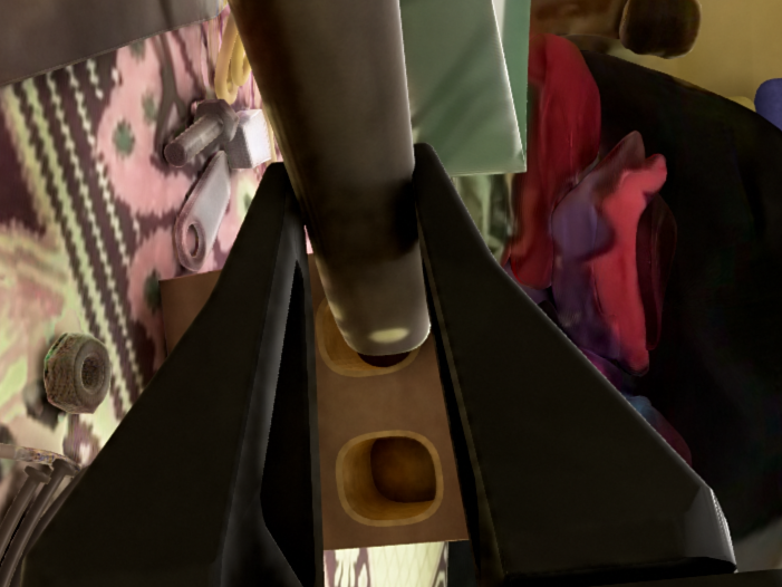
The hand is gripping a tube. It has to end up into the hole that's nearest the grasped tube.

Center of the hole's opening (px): (367, 329)
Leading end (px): (386, 321)
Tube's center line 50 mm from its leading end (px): (362, 216)
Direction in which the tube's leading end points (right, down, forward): [0.12, 0.35, 0.93]
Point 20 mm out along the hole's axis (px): (339, 328)
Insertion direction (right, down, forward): [0.30, 0.02, 0.95]
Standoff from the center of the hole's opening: 2.9 mm
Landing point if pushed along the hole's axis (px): (389, 321)
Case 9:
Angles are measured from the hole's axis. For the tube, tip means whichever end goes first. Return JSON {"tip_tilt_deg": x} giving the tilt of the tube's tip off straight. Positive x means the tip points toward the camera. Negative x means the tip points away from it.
{"tip_tilt_deg": -10}
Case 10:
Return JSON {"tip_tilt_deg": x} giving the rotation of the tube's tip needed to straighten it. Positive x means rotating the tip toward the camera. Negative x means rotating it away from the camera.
{"tip_tilt_deg": 10}
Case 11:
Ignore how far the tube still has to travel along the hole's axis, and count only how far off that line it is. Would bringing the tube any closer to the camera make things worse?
Yes
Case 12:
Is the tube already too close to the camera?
Yes
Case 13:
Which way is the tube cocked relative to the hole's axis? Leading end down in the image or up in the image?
Down
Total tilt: 22 deg
